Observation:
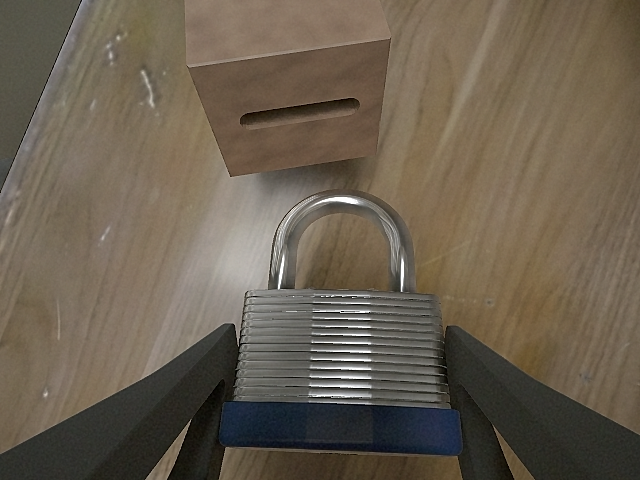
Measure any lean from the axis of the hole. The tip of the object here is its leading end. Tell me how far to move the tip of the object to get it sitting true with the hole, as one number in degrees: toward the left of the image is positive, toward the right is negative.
11.0°
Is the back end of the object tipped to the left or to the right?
left
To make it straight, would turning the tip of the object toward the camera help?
Yes
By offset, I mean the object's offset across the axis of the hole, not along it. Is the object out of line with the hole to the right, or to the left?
right
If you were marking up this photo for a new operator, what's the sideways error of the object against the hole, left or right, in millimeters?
Right, 9 mm
